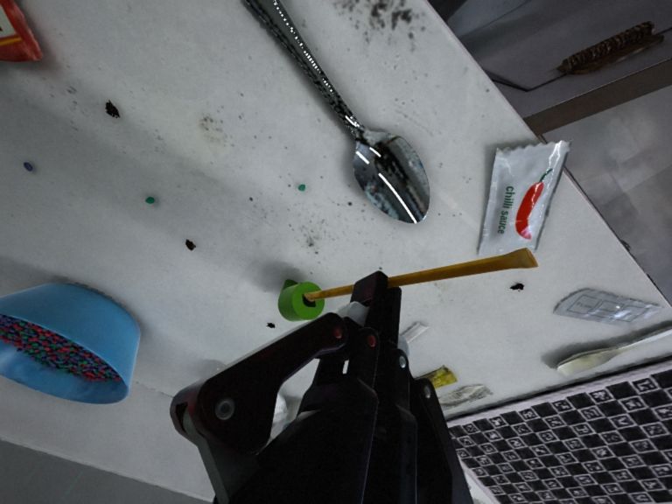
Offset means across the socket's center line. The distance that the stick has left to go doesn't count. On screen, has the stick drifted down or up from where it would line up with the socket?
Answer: Up

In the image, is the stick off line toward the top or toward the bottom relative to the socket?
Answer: Toward the top

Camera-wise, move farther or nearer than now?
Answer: Farther

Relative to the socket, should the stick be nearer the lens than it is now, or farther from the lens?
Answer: Farther

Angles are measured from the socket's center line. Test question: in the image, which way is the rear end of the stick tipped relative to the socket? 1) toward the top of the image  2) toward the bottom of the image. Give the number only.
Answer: 2
